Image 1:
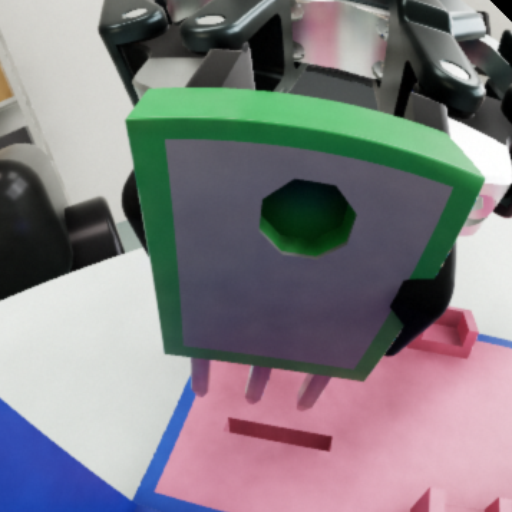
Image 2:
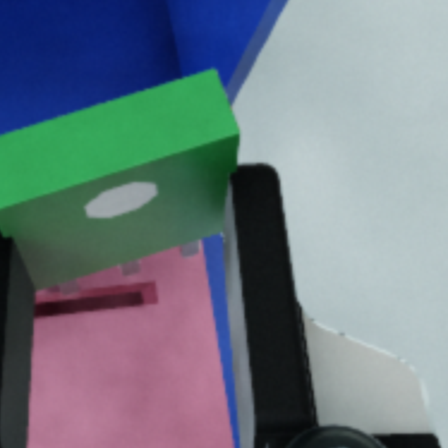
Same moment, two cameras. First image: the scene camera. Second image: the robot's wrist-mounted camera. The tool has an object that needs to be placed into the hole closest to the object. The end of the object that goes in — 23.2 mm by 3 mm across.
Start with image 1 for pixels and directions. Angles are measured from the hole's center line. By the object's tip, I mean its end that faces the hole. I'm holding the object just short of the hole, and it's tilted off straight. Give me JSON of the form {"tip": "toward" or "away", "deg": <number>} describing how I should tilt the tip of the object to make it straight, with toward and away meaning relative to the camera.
{"tip": "toward", "deg": 12.0}

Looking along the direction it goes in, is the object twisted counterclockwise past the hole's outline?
Yes.

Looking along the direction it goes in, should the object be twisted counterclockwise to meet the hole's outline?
No.

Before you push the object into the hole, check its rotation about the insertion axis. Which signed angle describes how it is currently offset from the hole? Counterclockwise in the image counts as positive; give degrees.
+9.1°

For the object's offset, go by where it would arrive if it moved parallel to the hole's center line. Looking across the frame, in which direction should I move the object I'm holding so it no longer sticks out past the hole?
To the right.

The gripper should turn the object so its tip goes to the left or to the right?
So the tip goes to the right.

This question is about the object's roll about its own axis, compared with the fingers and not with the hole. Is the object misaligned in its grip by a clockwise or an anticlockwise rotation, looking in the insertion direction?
Anticlockwise

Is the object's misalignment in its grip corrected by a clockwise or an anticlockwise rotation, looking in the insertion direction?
Clockwise
